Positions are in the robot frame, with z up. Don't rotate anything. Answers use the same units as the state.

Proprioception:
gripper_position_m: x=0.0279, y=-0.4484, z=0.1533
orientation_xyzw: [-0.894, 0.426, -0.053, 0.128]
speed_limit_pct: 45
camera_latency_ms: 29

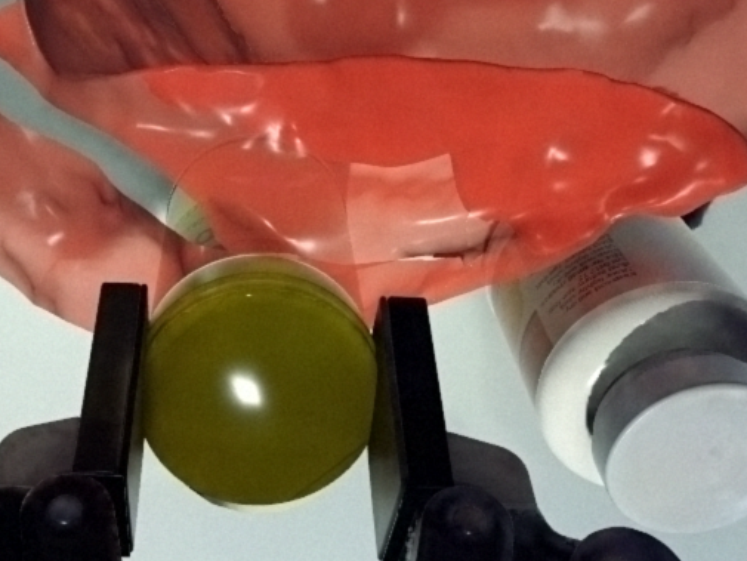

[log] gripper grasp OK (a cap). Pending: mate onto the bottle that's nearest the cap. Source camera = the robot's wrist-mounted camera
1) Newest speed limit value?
45%
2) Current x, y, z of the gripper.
x=0.0279, y=-0.4484, z=0.1533
